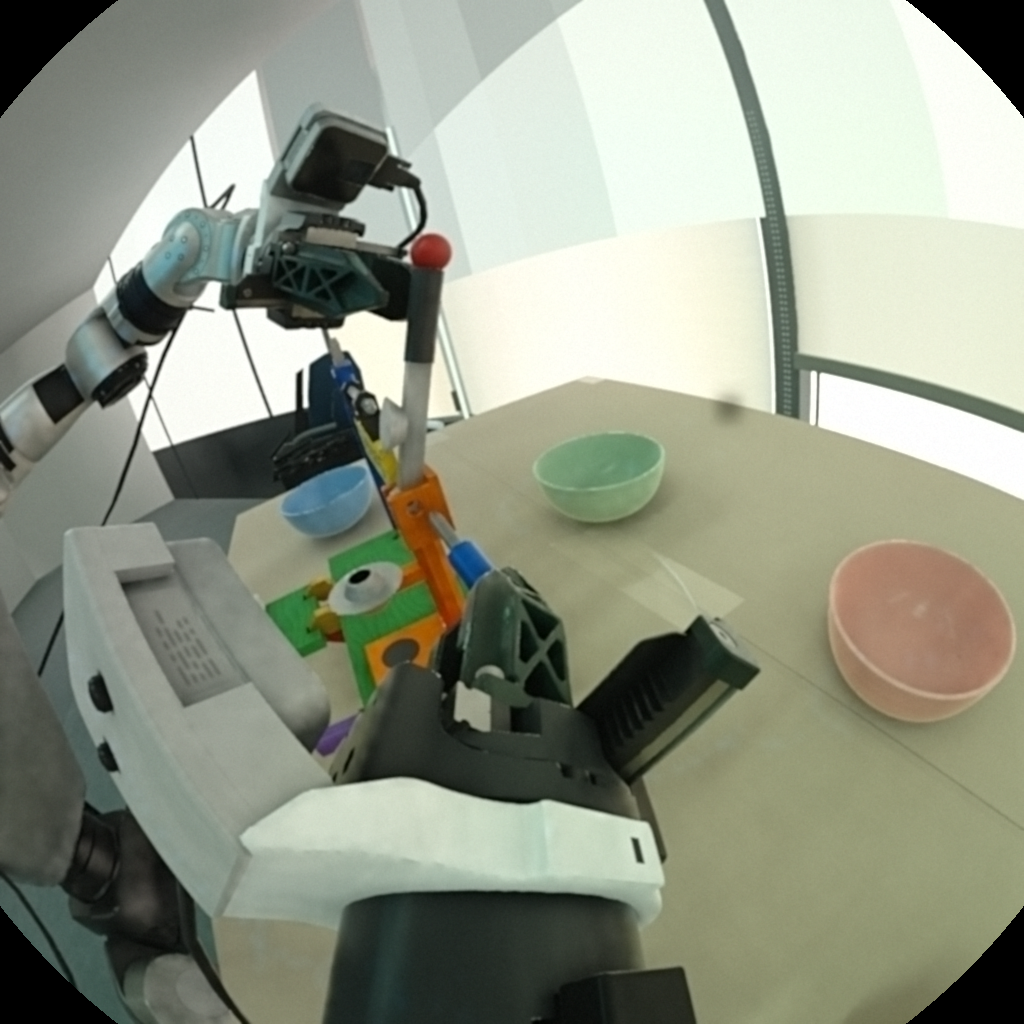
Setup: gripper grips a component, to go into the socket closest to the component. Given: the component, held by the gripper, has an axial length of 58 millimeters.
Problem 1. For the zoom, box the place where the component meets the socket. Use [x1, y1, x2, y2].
[380, 490, 480, 590]
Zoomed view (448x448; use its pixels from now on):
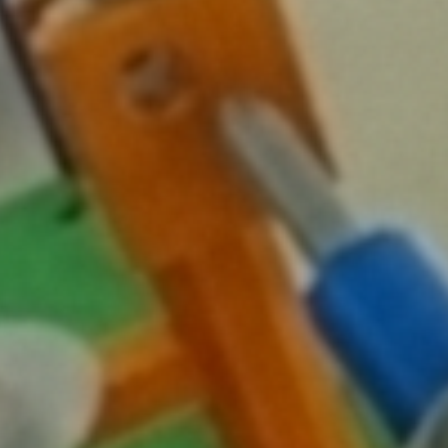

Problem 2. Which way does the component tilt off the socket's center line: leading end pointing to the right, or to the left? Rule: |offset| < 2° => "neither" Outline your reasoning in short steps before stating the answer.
Leading end at [232, 107]
30 mm back along its center line: [395, 322]
If it were straight, that would be at [342, 244]
The difference has a component of 57.2 px to the right
At about 11.57 px/mm, that's 57.2 / 11.57 = 4.9 mm
Its rear end leans asin(4.9 / 30) = 9° that way, so its leading end points to the left
Answer: Left

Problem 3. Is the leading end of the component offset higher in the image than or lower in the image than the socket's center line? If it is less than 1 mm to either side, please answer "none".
Lower

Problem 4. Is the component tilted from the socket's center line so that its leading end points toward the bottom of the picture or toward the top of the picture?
Up

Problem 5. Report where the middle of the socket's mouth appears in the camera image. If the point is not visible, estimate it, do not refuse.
[153, 83]

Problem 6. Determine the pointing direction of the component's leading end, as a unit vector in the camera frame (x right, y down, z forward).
[-0.56, -0.60, 0.56]

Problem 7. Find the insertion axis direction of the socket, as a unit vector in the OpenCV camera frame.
[-0.45, -0.36, 0.82]

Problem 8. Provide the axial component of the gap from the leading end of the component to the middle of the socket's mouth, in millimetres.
2.7

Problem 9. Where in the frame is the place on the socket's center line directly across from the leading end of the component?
[161, 94]

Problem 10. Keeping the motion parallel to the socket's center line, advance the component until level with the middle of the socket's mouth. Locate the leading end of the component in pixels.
[224, 97]
